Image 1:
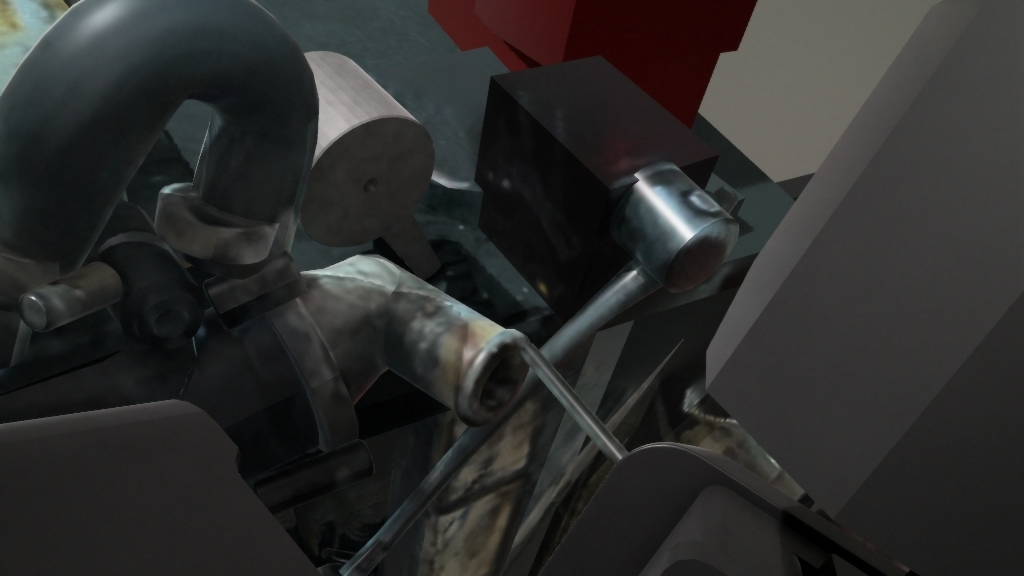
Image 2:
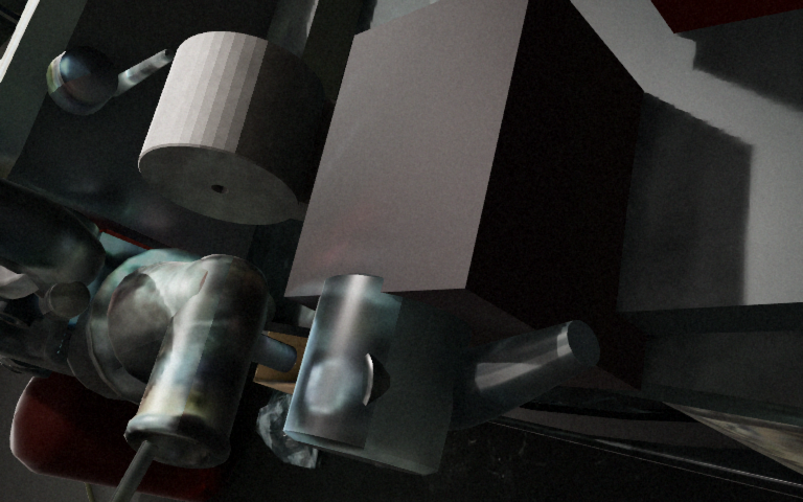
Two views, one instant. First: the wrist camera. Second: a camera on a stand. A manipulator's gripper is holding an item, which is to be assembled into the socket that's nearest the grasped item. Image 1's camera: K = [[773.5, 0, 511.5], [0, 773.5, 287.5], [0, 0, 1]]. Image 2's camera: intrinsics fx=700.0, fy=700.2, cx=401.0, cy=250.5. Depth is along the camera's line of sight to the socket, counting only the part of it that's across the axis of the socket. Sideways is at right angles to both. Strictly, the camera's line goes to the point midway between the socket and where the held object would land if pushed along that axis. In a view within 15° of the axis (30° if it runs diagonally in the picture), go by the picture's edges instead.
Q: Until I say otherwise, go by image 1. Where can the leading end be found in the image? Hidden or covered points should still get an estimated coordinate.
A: [526, 348]
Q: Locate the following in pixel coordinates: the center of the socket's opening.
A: [370, 185]
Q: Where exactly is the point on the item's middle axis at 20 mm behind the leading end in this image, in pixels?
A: [570, 399]
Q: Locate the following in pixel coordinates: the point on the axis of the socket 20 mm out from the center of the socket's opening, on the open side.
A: [408, 225]
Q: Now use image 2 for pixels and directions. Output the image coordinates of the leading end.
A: [152, 443]
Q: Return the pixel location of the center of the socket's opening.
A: [219, 189]
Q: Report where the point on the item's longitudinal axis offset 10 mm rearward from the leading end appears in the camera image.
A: [130, 481]
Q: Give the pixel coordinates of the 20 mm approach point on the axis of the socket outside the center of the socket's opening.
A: [201, 252]
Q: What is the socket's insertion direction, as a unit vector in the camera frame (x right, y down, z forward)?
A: [0.16, -0.91, 0.39]
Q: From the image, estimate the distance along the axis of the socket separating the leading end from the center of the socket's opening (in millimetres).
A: 71.7
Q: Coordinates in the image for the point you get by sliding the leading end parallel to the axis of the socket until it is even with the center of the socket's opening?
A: [226, 190]
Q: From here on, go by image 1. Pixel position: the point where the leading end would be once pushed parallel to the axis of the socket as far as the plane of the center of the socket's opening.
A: [373, 188]
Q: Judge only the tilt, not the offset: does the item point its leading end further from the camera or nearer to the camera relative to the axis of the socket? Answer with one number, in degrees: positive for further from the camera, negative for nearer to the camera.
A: 14
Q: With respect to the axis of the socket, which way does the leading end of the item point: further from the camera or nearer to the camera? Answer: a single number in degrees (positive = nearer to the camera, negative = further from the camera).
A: -14
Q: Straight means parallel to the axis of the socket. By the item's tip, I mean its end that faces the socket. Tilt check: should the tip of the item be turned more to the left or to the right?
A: left
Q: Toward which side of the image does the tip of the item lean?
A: Right
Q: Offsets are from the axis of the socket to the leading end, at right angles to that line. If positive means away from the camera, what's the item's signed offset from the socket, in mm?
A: +1.8 mm
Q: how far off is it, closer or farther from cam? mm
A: farther, 1.8 mm
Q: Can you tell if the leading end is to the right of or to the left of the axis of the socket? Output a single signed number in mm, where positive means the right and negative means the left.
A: 0.1
